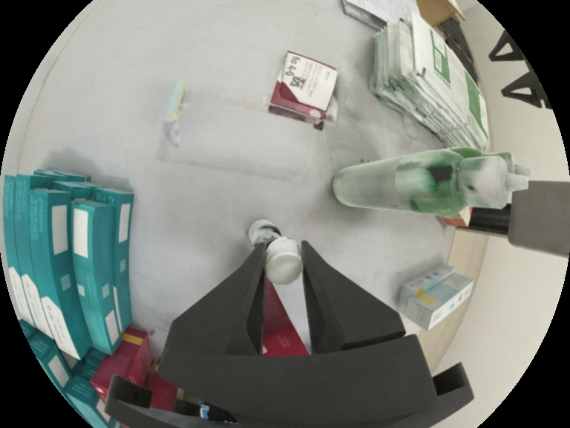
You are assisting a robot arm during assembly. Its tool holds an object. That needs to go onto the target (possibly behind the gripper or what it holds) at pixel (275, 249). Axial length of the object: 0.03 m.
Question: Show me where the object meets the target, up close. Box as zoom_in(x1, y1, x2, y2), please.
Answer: zoom_in(230, 190, 330, 290)
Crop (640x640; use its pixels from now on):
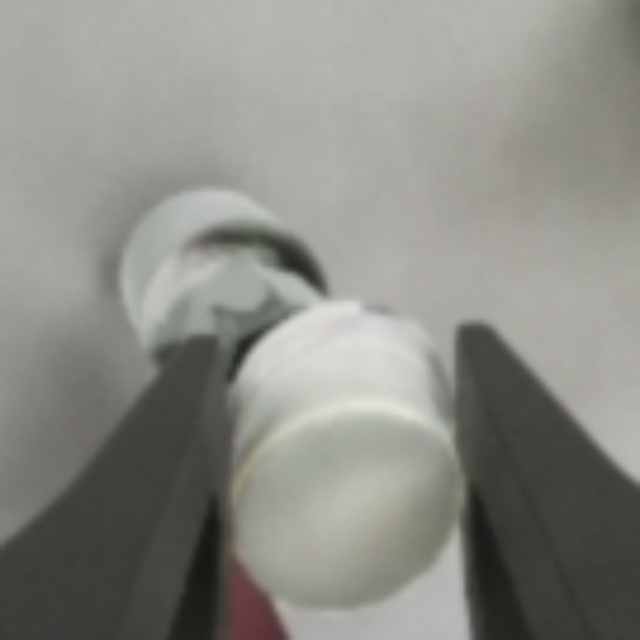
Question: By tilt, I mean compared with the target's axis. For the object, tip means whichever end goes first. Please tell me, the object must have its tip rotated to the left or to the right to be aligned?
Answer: To the left.
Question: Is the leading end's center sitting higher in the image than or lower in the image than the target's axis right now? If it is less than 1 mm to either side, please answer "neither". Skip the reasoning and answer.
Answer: neither
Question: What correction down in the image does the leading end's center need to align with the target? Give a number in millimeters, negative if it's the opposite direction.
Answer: -1
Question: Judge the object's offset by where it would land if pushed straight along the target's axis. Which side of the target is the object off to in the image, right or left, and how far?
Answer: Right, 3 mm
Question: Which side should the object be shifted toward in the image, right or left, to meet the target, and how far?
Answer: Left, 3 mm
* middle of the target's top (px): (291, 383)
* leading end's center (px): (337, 401)
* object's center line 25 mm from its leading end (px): (345, 494)
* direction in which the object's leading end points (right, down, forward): [-0.03, -0.11, 0.99]
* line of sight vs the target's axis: 19°
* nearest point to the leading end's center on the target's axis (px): (303, 398)
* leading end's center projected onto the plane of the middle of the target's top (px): (324, 386)
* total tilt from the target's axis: 13°
